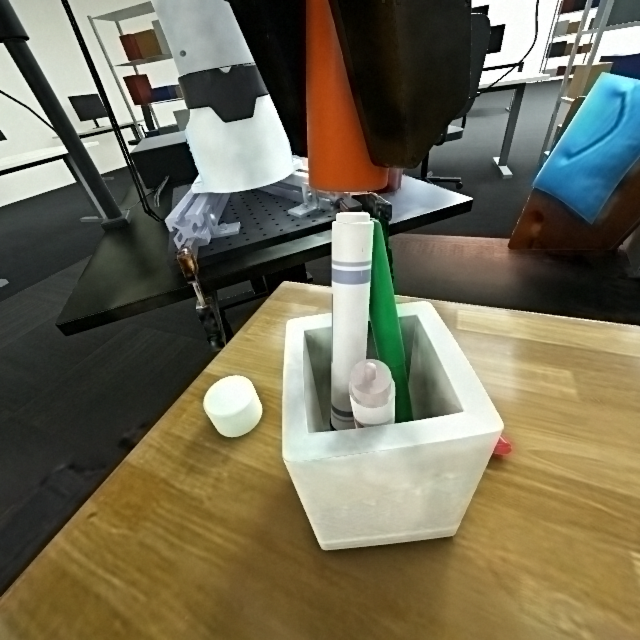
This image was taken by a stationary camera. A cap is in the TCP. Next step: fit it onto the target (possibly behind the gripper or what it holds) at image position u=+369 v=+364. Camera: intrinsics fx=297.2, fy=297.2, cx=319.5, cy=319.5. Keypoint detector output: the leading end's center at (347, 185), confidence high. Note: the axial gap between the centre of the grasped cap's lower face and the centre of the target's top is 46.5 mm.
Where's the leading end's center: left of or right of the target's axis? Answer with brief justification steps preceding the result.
Leading end at (347, 185), target at (369, 364)
Gap along the axis ≈ 46.5 mm
Pushed straight on, it lands at (358, 346)
Its miss has a component of 10.9 px left
Scale that way ≈ 3.45 px/mm
Offset = 10.9 / 3.45 = 3.2 mm
Final answer: Left

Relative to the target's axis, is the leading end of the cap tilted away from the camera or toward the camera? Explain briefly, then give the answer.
If it were straight, the cap would be seen about 75° from end-on
It's seen about 81° from end-on
Its upper end leans 81 - 75 = 6° away from the camera, so its leading end points toward the camera
Final answer: Toward

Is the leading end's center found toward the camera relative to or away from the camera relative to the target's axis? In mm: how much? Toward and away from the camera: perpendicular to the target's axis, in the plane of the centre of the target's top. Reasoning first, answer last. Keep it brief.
Leading end at (347, 185), target at (369, 364)
Gap along the axis ≈ 46.5 mm
Pushed straight on, it lands at (358, 346)
Its miss has a component of 18.6 px away from the camera
Scale that way ≈ 2.5 px/mm
Offset = 18.6 / 2.5 = 7.4 mm
Final answer: Away, 7.4 mm

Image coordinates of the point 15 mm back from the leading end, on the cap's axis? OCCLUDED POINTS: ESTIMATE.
(350, 93)

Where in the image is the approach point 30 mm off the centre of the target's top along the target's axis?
(366, 272)

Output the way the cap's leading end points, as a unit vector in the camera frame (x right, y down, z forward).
[0.01, 0.84, 0.55]

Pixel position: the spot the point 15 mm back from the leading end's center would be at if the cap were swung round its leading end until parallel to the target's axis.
(341, 93)
